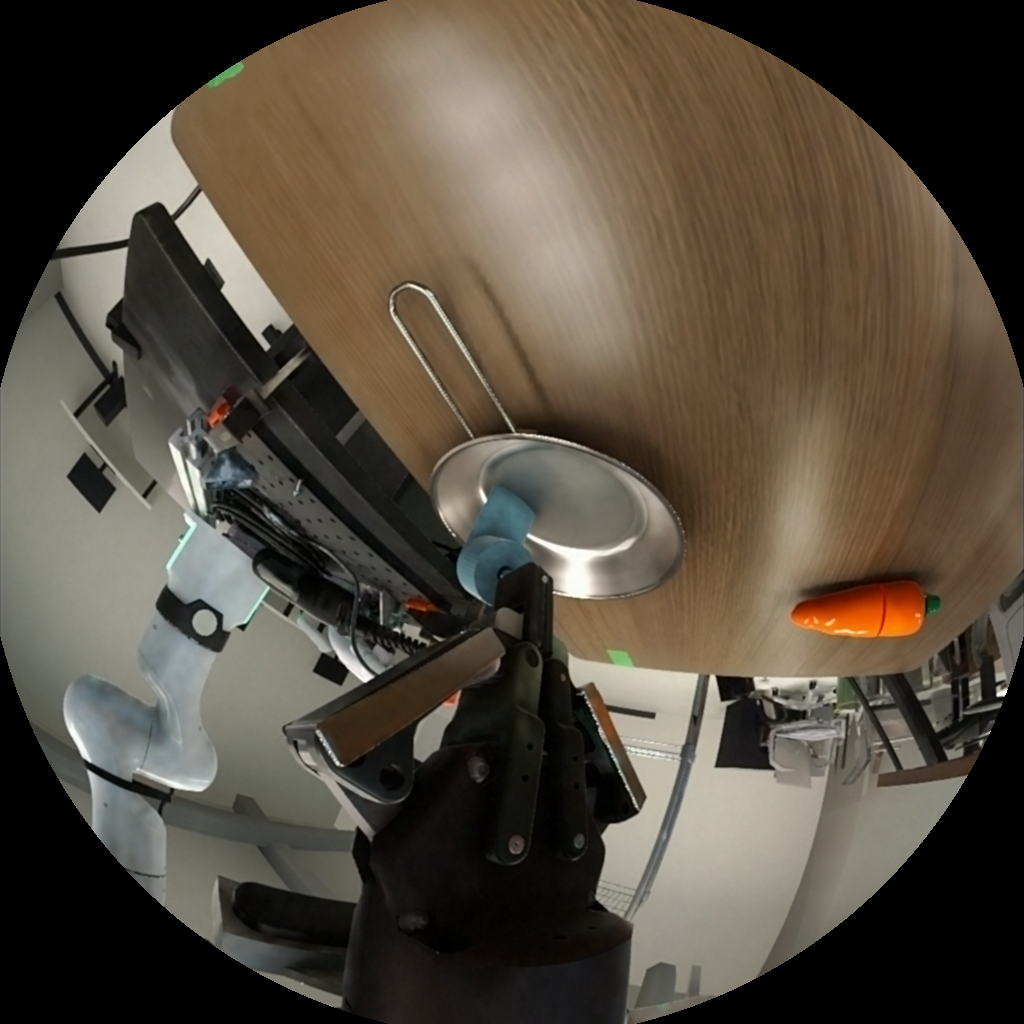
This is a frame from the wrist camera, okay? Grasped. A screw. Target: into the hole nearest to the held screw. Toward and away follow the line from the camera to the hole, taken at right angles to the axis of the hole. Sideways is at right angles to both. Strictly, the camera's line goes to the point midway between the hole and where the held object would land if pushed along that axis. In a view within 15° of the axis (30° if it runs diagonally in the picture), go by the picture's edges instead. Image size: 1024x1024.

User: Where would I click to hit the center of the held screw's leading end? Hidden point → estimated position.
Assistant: x=505, y=576
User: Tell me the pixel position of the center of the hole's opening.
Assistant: x=505, y=574
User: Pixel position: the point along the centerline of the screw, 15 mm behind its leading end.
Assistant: x=524, y=578
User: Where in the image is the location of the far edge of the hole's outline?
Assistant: x=513, y=578
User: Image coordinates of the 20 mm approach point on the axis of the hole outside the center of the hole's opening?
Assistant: x=526, y=583
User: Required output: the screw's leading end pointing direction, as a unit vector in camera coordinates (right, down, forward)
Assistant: [-0.56, 0.10, 0.83]
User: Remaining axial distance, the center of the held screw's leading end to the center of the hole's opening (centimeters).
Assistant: 0.39 cm
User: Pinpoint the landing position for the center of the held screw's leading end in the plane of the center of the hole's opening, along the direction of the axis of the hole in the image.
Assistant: x=501, y=574
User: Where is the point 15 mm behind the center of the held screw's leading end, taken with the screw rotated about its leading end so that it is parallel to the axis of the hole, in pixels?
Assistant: x=521, y=583
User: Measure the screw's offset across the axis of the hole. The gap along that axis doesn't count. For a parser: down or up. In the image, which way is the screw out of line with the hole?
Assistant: down
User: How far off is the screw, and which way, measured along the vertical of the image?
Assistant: 0.7 mm toward the bottom
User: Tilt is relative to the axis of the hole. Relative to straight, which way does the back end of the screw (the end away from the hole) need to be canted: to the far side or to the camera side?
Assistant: Camera side
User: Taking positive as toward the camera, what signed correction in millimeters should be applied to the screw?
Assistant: -1.9 mm
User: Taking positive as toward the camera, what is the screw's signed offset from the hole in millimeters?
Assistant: +1.9 mm
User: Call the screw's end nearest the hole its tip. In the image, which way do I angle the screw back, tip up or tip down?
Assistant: Tip up
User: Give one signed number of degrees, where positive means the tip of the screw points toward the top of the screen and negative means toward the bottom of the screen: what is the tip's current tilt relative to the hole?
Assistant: -10
